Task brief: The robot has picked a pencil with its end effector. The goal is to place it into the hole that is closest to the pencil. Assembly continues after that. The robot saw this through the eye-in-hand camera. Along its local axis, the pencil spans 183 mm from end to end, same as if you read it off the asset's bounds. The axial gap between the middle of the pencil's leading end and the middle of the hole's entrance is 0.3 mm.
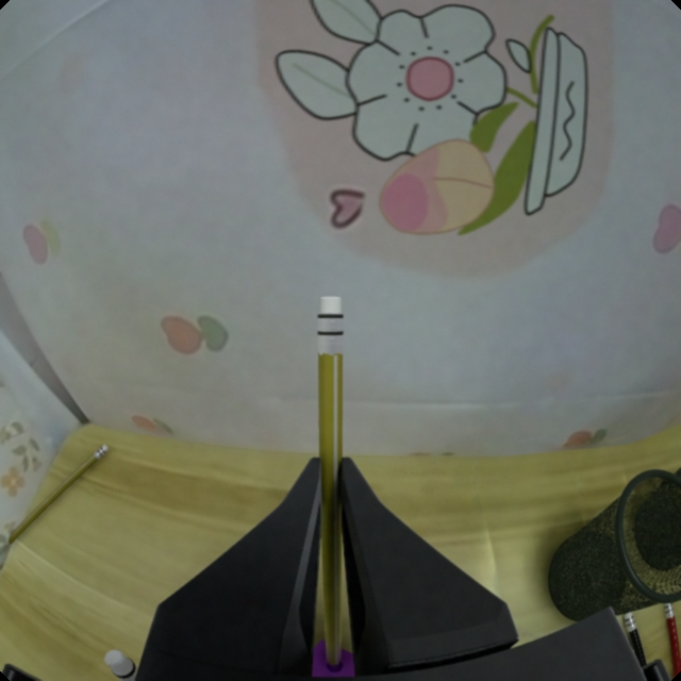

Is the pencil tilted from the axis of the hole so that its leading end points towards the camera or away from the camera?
Towards
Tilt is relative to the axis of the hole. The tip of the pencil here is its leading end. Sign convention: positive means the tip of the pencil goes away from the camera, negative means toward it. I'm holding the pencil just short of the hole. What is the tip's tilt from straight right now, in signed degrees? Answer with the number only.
-5
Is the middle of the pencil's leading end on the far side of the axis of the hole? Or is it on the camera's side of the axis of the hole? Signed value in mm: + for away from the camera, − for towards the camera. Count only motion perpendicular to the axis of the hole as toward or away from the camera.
4
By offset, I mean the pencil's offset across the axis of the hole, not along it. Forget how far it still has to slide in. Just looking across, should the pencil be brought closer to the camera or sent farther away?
closer
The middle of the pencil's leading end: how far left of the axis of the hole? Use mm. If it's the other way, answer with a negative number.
0
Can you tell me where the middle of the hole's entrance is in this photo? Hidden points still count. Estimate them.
(334, 665)
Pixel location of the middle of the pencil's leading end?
(333, 660)
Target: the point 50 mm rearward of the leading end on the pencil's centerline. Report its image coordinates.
(332, 610)
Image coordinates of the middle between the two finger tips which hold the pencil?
(331, 470)
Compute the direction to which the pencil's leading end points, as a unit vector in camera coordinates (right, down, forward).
[0.00, 1.00, 0.08]
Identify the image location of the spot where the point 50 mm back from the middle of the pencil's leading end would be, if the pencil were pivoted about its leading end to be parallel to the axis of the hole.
(332, 617)
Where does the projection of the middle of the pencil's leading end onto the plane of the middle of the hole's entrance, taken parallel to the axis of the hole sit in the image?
(333, 660)
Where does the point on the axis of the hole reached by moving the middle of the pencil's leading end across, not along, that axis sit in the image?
(334, 665)
